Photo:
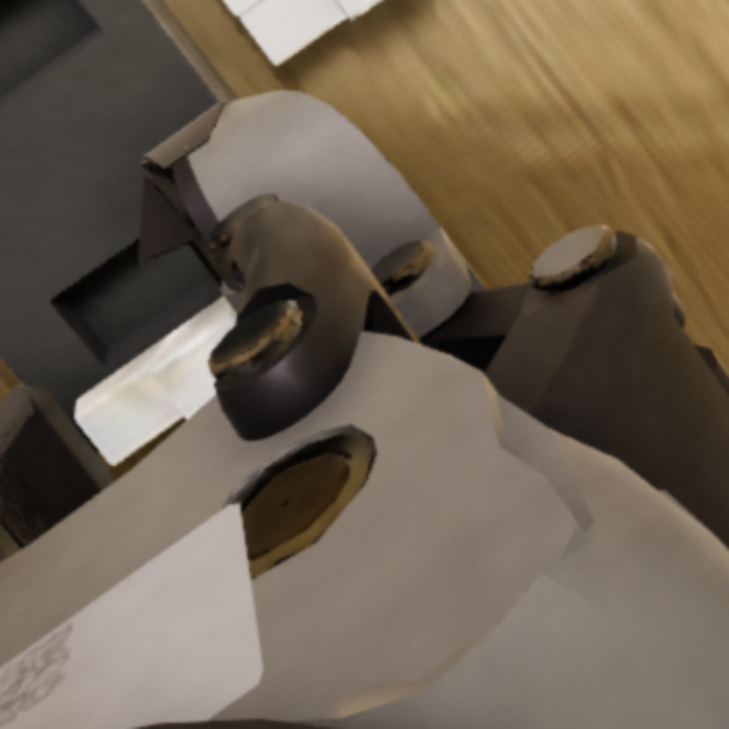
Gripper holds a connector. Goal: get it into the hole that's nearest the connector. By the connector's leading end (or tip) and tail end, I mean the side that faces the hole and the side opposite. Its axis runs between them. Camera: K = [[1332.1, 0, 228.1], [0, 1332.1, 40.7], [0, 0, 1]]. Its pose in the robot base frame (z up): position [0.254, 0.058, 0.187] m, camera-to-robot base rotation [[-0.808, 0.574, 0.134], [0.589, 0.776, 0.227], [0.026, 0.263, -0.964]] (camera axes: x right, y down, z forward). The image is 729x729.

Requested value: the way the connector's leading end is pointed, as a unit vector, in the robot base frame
[0.11, 0.08, -0.99]

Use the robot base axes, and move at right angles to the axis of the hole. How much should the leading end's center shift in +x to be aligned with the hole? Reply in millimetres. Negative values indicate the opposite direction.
-6

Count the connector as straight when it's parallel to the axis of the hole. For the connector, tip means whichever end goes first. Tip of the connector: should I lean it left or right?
Right.

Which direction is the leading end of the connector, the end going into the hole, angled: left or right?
left

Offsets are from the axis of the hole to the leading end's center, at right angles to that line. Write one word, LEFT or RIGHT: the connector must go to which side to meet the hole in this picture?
LEFT

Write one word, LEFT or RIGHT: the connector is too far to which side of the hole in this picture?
RIGHT

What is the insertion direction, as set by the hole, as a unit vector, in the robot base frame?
[0.00, 0.00, -1.00]

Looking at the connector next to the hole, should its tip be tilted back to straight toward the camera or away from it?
Its tip should be tilted back toward the camera.

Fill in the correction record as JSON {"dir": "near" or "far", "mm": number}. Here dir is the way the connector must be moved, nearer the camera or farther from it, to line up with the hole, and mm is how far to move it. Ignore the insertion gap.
{"dir": "near", "mm": 11}

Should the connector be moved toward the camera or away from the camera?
toward the camera
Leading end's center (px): (169, 371)
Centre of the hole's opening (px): (162, 277)
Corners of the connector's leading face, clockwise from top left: (74, 399), (226, 292), (263, 342), (112, 448)
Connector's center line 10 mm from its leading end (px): (171, 400)
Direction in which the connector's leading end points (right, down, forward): [-0.07, -0.14, 0.99]
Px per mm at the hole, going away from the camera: 6.5
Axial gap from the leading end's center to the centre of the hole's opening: 6 mm
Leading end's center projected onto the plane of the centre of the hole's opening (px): (170, 351)
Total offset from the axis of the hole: 12 mm
